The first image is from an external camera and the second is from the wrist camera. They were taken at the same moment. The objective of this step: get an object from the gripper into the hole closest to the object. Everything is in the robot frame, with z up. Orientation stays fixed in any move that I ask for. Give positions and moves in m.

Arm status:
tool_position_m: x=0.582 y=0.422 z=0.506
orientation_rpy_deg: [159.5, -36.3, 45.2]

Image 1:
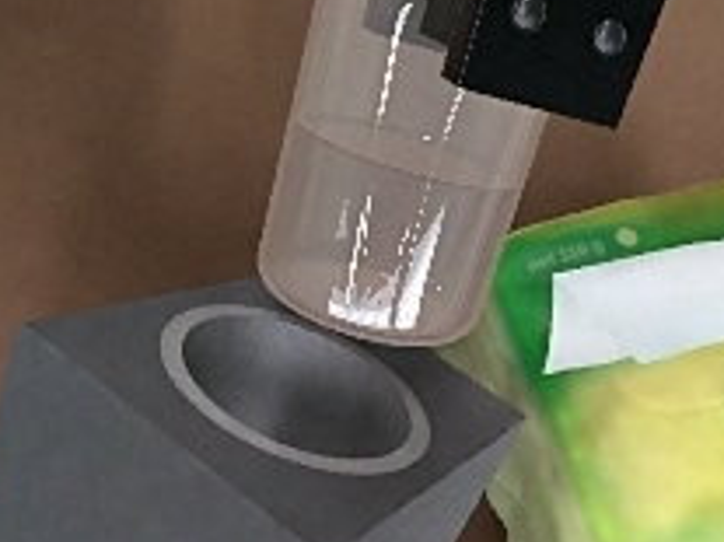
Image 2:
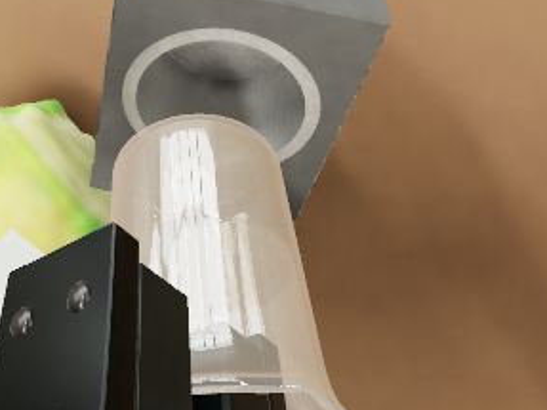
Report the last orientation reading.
[159.5, -36.3, 45.2]
